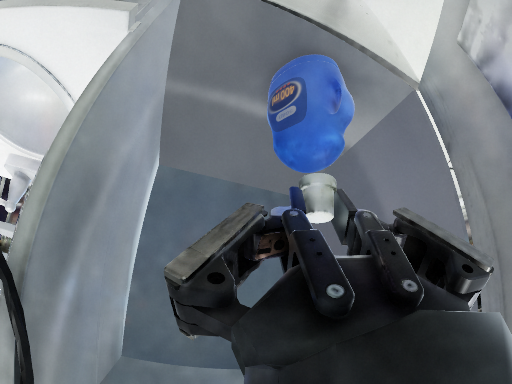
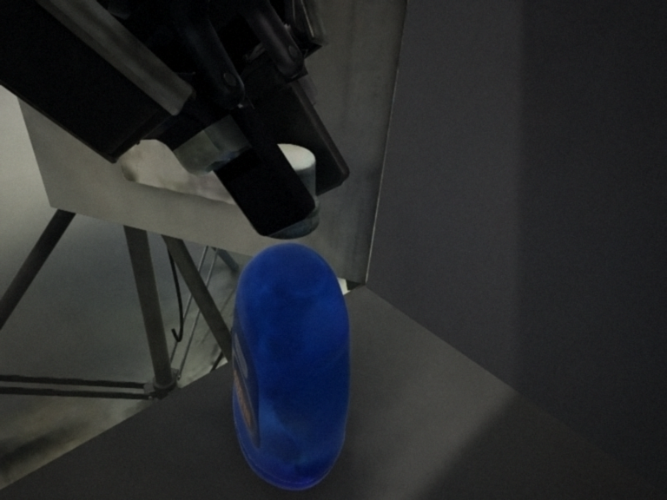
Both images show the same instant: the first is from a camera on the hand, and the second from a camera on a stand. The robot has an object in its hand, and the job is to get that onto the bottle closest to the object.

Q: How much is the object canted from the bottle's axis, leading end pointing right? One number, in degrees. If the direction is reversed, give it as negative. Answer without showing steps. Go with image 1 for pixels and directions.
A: +1
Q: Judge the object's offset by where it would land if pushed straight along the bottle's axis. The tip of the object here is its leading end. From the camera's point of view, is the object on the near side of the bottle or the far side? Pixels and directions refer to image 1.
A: The near side.
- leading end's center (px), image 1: [317, 182]
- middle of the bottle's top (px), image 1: [313, 167]
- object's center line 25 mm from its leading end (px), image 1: [318, 218]
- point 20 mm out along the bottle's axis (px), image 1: [315, 192]
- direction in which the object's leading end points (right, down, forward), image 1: [0.07, -0.89, 0.45]
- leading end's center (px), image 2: [283, 219]
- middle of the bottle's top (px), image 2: [291, 256]
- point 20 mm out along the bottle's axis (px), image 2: [293, 210]
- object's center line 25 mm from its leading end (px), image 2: [286, 155]
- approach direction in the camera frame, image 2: [-0.08, 0.80, 0.59]
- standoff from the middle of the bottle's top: 15 mm
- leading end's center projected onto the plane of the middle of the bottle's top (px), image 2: [283, 252]
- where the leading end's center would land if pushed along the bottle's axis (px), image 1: [315, 163]
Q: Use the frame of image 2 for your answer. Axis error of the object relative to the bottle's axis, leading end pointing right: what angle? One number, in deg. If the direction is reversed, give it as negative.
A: 0
